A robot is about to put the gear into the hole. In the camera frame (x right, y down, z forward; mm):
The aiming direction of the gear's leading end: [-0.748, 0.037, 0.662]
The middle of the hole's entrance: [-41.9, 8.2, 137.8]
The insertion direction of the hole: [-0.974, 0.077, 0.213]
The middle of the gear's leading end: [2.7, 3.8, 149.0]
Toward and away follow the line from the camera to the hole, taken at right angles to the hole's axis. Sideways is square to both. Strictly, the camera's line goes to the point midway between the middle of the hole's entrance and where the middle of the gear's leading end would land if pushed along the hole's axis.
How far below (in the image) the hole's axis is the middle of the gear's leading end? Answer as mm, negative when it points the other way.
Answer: -1.5

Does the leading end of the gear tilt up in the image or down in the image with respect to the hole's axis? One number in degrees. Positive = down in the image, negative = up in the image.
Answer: -2

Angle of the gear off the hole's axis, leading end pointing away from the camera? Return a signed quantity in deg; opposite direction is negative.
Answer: 29

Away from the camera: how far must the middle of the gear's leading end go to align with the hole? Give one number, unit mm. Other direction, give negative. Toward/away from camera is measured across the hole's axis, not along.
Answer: -20.5
